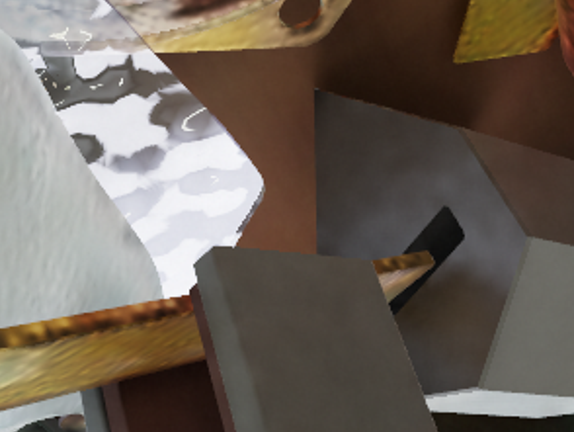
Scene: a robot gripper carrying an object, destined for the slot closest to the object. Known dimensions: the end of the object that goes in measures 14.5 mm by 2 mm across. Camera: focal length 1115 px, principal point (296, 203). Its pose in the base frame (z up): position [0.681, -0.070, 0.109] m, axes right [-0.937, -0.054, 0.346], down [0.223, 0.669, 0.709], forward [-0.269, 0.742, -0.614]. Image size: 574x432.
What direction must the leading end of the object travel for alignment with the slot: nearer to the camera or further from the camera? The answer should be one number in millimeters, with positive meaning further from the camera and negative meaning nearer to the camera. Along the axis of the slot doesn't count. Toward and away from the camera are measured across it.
-0.1

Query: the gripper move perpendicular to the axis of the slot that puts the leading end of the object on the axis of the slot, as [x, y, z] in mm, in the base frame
[-0.9, -1.5, -1.4]

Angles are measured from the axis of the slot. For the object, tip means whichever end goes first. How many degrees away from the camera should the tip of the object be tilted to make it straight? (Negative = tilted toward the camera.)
-9°

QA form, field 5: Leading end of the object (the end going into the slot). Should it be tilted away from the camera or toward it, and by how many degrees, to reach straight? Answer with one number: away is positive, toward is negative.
-9°

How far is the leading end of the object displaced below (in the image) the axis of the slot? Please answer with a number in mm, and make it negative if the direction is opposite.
2.2

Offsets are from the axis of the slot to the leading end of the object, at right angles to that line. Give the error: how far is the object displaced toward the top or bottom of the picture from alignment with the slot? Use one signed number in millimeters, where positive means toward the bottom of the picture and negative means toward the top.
+2.2 mm

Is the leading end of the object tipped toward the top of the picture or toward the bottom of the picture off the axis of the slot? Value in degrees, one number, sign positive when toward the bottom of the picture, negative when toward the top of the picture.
-13

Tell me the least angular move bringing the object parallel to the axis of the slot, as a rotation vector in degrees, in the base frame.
[8, 13, -4]

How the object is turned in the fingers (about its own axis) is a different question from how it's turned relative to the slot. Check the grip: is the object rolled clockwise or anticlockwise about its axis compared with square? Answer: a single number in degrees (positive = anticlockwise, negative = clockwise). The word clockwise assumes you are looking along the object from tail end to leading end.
2

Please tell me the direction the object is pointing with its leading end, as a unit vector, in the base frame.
[-0.86, 0.44, -0.27]

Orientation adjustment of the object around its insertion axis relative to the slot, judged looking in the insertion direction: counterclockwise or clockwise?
counterclockwise

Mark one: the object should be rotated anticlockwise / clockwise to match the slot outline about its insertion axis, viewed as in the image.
anticlockwise

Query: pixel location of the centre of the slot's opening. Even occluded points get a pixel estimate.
(412, 269)

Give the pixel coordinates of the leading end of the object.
(399, 284)

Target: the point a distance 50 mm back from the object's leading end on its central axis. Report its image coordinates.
(59, 360)

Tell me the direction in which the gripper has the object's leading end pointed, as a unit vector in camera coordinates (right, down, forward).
[0.68, -0.09, 0.72]

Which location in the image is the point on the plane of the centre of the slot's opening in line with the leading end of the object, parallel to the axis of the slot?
(408, 286)
